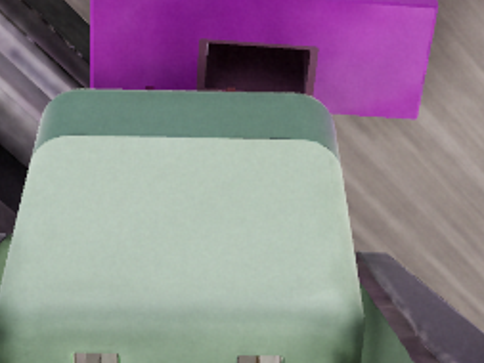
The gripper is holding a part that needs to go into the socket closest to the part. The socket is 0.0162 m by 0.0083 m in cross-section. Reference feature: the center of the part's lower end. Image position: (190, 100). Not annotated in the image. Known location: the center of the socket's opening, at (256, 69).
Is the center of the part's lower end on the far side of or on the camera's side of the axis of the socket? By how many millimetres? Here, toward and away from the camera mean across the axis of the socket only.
Far side, 5.3 mm
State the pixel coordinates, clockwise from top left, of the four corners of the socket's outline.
(206, 42), (310, 49), (305, 95), (203, 87)
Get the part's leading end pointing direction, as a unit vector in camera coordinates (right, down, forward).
[0.00, -0.54, 0.84]
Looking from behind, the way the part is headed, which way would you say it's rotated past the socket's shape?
Counterclockwise.
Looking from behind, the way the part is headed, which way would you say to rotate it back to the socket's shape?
Clockwise.
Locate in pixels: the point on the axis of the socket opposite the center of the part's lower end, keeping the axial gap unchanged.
(256, 76)
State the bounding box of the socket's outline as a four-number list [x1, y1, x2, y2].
[203, 42, 310, 95]
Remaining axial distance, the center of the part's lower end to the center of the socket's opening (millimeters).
2.1 mm
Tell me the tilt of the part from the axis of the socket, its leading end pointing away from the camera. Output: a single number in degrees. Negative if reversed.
-0.6
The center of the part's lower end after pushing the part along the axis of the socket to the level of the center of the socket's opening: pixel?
(191, 93)
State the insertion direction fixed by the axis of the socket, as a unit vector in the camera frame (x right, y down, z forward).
[0.04, -0.53, 0.85]
